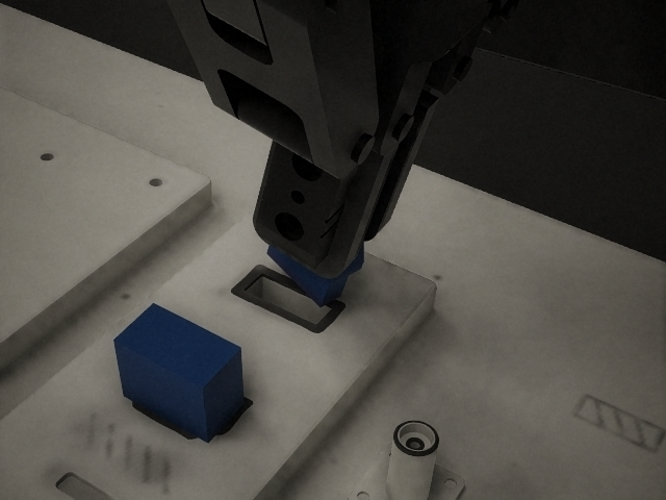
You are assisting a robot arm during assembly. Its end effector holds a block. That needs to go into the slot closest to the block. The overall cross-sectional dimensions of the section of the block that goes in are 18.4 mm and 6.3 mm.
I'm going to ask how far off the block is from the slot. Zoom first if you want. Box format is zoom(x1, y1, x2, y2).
zoom(240, 190, 430, 380)
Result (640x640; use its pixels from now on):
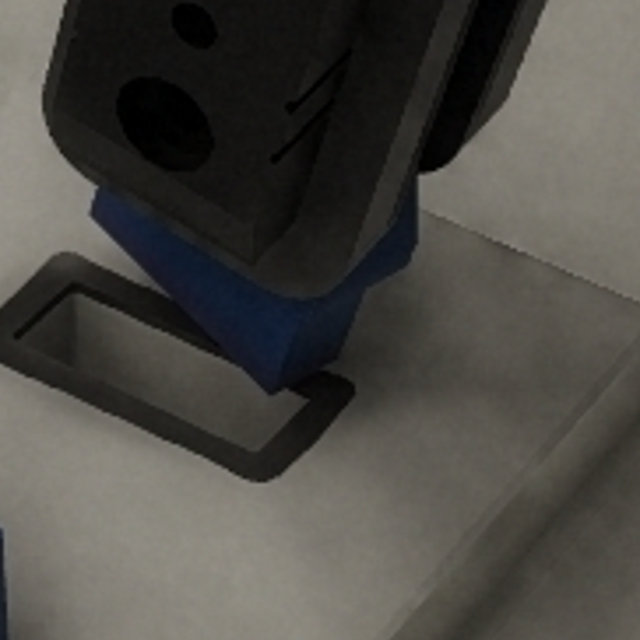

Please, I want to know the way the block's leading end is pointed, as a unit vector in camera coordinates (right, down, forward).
[-0.25, 0.67, 0.70]

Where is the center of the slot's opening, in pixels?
[162, 364]

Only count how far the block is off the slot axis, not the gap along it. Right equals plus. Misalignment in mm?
3 mm

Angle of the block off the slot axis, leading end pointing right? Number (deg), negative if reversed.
-11

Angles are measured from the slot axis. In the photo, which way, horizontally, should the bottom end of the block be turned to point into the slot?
Right

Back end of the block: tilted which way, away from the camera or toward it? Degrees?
Toward the camera, 7°

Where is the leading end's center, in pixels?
[212, 285]

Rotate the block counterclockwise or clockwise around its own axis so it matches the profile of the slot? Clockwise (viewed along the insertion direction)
counterclockwise

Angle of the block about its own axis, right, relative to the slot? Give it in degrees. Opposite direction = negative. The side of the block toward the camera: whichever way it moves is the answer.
-13

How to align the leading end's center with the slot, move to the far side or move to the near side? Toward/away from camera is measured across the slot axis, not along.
near side

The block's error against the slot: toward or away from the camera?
Away

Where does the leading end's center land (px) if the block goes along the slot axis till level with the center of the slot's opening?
[210, 320]

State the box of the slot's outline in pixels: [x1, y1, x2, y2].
[7, 278, 318, 455]
